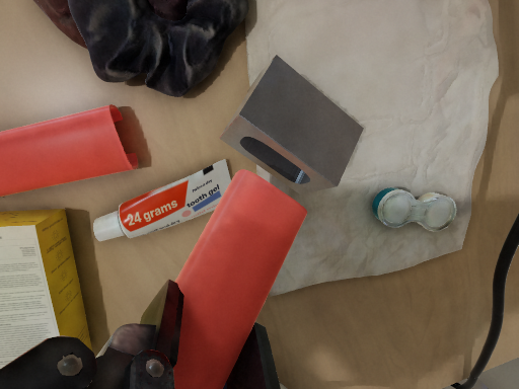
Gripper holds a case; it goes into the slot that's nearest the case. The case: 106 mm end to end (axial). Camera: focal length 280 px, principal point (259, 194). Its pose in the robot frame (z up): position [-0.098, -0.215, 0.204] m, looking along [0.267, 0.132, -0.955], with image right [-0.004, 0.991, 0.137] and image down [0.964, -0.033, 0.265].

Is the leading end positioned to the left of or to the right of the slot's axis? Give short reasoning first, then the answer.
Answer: Leading end at (272, 193), slot at (275, 161)
Gap along the axis ≈ 17.3 mm
Pushed straight in, it lands at (286, 166)
Its miss has a component of 12.0 px to the right
Scale that way ≈ 1.88 px/mm
Offset = 12.0 / 1.88 = 6.4 mm
Answer: right

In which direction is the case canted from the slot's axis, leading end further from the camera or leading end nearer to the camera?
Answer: further

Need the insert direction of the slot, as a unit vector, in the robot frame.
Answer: [-0.73, 0.52, -0.44]

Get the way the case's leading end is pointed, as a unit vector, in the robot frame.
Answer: [-0.67, 0.51, -0.54]

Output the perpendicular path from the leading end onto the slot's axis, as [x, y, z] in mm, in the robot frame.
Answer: [-2.0, -5.5, -3.1]
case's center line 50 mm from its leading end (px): (224, 284)
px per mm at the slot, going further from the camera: 0.8
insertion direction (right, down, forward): [0.46, -0.84, 0.29]
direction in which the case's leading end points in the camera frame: [0.43, -0.80, 0.41]
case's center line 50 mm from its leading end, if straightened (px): (223, 284)
